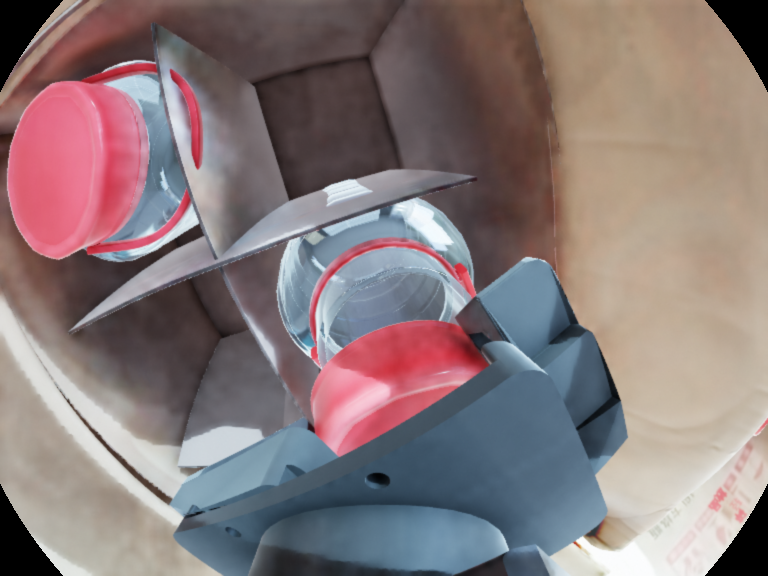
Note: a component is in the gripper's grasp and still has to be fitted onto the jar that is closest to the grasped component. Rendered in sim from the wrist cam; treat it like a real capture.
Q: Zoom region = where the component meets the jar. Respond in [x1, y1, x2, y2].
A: [230, 190, 510, 470]
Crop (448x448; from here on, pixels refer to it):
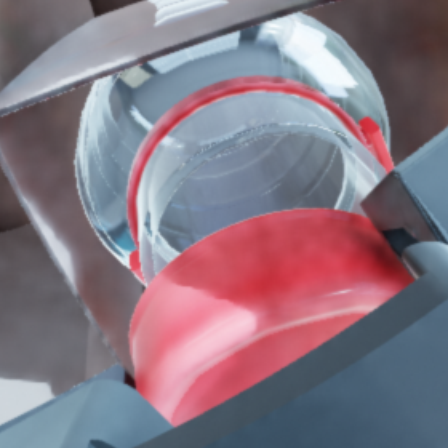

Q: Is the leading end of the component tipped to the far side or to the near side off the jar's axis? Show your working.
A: If it were straight, the component would be seen about 47° from end-on
It's seen about 51° from end-on
Its back end leans 51 - 47 = 4° to the far side, so its leading end points to the near side
=> near side

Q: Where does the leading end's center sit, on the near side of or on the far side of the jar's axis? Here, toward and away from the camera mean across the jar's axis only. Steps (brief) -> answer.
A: Leading end at (279, 330), jar at (276, 251)
Gap along the axis ≈ 15.3 mm
Pushed straight on, it lands at (270, 304)
Its miss has a component of 46.1 px to the far side
Scale that way ≈ 1.96 px/mm
Offset = 46.1 / 1.96 = 23.5 mm
=> far side
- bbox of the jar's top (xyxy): [141, 125, 398, 345]
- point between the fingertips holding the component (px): (243, 308)
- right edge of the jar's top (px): (397, 201)
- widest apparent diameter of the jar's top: 265 px
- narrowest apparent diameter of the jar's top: 211 px
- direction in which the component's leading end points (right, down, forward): [-0.22, -0.46, 0.86]
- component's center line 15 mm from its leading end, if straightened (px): (290, 359)
